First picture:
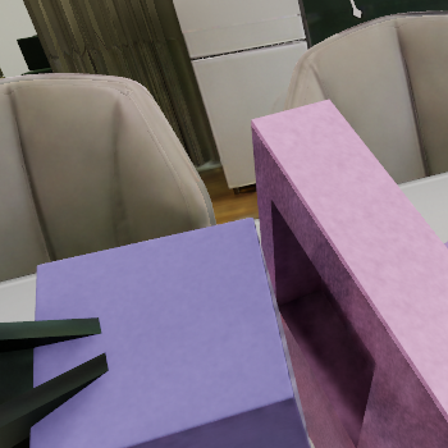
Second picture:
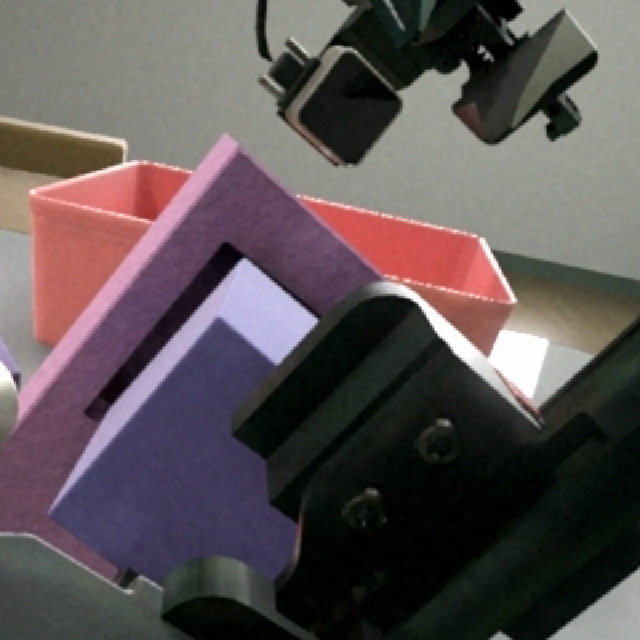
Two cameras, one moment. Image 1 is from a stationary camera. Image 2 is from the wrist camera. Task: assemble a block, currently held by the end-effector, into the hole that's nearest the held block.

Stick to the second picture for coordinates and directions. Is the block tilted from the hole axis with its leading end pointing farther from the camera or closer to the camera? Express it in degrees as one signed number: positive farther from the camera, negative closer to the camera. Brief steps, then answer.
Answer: Leading end at (258, 405)
50 mm back along its center line: (239, 485)
If it were straight, that would be at (296, 498)
The difference has a component of 28.5 px closer to the camera
At about 3.8 px/mm, that's 28.5 / 3.8 = 7.5 mm
Its tail end leans asin(7.5 / 50) = 9° that way, so its leading end points farther from the camera
Answer: 9
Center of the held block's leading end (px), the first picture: (285, 345)
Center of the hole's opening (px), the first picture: (316, 329)
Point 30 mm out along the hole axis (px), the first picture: (226, 369)
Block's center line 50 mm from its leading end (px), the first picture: (116, 390)
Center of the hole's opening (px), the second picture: (241, 391)
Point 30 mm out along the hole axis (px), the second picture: (259, 438)
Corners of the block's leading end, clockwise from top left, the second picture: (247, 252), (411, 400), (266, 538), (108, 410)
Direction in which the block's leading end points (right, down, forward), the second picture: [0.06, -0.38, 0.92]
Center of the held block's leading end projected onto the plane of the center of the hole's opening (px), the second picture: (251, 389)
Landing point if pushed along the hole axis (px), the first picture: (318, 330)
